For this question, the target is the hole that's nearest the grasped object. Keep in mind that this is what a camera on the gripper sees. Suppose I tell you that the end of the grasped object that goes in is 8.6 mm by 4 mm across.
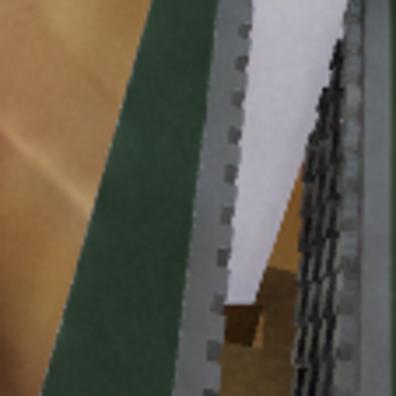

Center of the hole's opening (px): (209, 314)
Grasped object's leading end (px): (217, 291)
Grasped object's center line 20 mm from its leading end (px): (259, 130)
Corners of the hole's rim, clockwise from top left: (158, 280), (264, 304), (261, 349), (153, 324)
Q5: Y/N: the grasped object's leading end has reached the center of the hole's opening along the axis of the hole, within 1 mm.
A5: Yes
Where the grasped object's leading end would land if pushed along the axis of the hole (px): (215, 297)
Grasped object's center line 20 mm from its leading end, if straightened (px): (262, 131)
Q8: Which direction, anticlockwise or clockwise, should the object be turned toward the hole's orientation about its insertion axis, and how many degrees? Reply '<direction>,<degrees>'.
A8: clockwise,14
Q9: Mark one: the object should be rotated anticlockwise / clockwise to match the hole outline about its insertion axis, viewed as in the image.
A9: clockwise
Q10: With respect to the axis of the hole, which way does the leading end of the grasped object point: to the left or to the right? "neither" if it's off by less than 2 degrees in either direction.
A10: neither
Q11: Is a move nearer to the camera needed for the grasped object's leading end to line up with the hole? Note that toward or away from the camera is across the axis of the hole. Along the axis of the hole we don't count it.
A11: Yes
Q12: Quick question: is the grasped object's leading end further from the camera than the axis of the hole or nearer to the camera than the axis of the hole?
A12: Further
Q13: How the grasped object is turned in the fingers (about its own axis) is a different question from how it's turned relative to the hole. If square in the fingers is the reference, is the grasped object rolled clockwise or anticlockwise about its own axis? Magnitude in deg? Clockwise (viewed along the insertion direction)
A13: Anticlockwise, 14 degrees
